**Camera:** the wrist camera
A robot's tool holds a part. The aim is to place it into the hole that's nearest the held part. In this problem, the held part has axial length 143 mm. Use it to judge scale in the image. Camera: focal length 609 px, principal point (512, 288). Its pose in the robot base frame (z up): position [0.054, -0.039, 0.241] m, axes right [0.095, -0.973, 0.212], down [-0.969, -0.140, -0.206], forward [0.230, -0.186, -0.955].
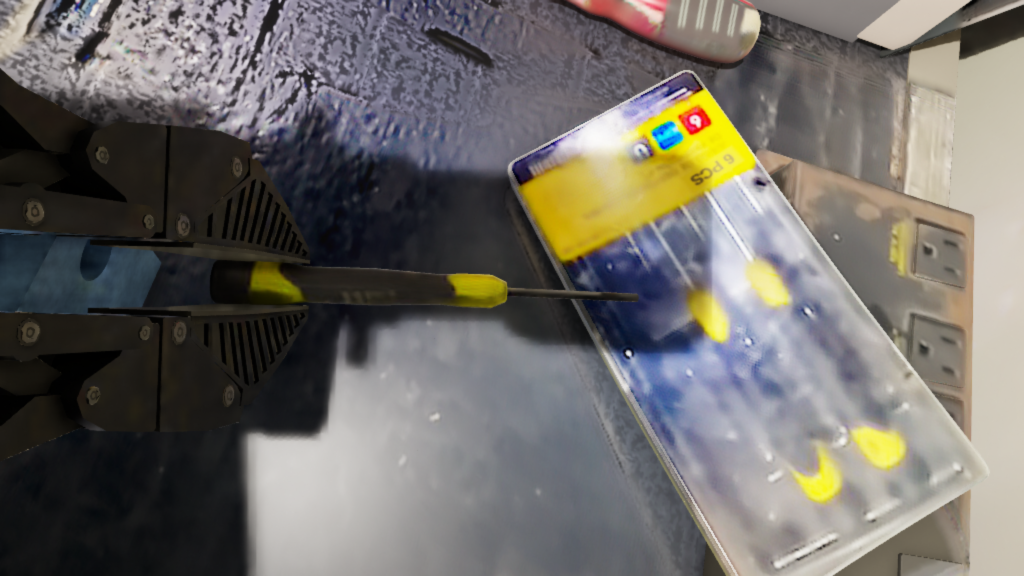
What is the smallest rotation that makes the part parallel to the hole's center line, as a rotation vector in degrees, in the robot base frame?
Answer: [3, 0, -12]
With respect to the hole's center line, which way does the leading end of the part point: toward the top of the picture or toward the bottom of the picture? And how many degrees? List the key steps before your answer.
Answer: Leading end at (216, 281)
50 mm back along its center line: (373, 287)
If it were straight, that would be at (369, 318)
The difference has a component of 30.9 px toward the top of the picture
At about 2.97 px/mm, that's 30.9 / 2.97 = 10.4 mm
Its back end leans asin(10.4 / 50) = 12° that way, so its leading end points toward the bottom of the picture
Answer: down, 12°
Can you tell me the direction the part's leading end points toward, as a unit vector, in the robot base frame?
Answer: [-0.09, 0.99, -0.05]
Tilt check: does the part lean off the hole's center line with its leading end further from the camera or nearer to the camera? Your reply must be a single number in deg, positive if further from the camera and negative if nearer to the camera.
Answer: 1
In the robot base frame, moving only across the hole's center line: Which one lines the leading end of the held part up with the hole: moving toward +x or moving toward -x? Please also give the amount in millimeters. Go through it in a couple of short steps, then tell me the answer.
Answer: Move toward the bottom of the picture ≈ 0.5 mm, along [-0.98, 0.11, -0.15]
Move further from the camera ≈ 0.2 mm, along [0.15, -0.02, -0.99]
x: 0.5 × -0.98 + 0.2 × 0.15 = -0.5 mm
Answer: -x, 0.5 mm
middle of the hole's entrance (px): (96, 253)
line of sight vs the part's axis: 73°
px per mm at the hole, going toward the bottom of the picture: 3.2
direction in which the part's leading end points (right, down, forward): [-0.99, -0.04, -0.16]
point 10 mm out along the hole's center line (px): (130, 261)
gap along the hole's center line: 36.4 mm
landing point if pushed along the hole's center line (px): (96, 252)
